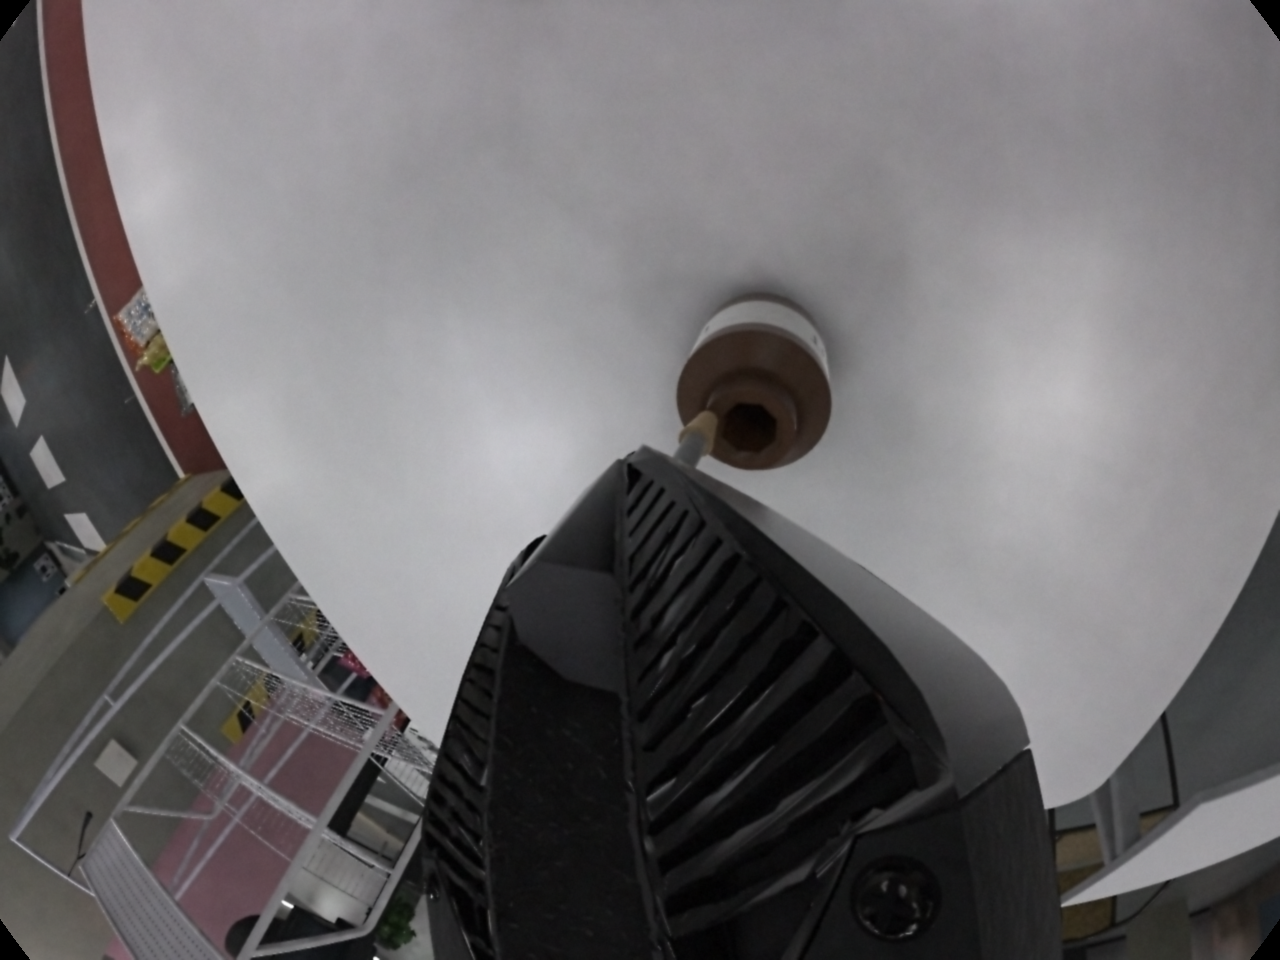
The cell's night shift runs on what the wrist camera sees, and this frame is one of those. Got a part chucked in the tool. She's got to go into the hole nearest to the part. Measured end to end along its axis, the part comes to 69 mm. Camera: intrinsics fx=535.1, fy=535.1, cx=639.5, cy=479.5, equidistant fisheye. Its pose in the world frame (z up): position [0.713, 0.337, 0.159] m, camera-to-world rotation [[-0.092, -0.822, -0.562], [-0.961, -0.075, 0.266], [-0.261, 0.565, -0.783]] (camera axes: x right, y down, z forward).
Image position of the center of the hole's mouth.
[748, 431]

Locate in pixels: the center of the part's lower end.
[709, 417]

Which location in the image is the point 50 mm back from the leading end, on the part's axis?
[636, 545]

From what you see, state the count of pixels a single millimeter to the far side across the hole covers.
3.7

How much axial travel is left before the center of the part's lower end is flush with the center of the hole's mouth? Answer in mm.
1.5 mm

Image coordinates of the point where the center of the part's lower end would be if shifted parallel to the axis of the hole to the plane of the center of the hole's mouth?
[710, 414]

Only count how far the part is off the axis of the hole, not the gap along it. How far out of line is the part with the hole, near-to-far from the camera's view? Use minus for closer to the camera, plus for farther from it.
-1.8 mm

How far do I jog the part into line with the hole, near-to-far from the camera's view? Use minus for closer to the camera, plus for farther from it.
+1.8 mm

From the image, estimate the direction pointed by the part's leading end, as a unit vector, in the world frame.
[-0.09, -0.06, -0.99]

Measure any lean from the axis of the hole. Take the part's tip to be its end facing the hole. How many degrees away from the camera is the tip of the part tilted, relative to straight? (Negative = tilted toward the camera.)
4°

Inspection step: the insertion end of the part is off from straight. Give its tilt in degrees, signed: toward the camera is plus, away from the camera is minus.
-4°

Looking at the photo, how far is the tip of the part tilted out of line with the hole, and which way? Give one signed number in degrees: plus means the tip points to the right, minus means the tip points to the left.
4°

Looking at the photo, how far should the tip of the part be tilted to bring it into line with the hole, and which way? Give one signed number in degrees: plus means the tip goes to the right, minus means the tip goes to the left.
-4°

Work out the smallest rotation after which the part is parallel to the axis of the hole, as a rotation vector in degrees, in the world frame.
[3, -5, 0]

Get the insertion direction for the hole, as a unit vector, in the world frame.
[0.00, 0.00, -1.00]

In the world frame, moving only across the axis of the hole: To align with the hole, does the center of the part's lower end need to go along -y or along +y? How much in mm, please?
-y, 8.9 mm
